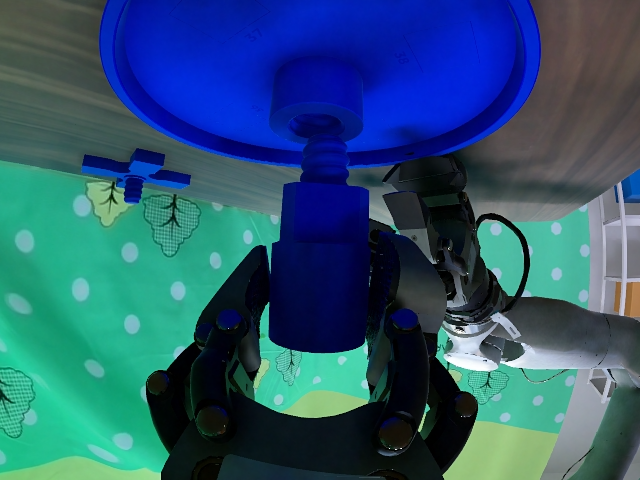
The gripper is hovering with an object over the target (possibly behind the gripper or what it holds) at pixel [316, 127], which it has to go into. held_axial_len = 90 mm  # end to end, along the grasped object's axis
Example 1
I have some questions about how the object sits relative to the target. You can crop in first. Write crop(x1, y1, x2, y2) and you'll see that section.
crop(170, 50, 430, 310)
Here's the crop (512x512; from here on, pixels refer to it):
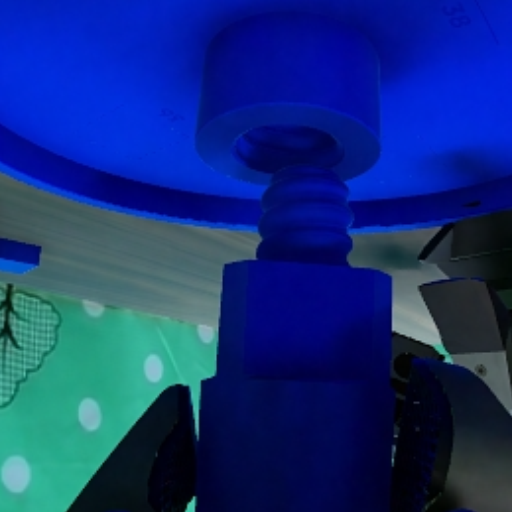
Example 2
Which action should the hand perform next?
Move the object 4.7 mm left and 4.7 mm closer to the camera. Then slide it straight in.
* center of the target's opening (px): [288, 152]
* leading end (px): [307, 178]
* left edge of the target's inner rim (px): [233, 151]
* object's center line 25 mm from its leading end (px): [302, 279]
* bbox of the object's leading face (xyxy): [270, 162, 344, 192]
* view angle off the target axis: 63°
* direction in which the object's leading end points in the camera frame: [0.05, -1.00, 0.07]
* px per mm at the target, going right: 4.3
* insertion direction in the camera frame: [0.03, -1.00, 0.07]
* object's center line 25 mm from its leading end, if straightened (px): [304, 278]
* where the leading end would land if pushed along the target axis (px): [308, 162]
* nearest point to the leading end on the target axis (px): [287, 169]
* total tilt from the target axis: 1°
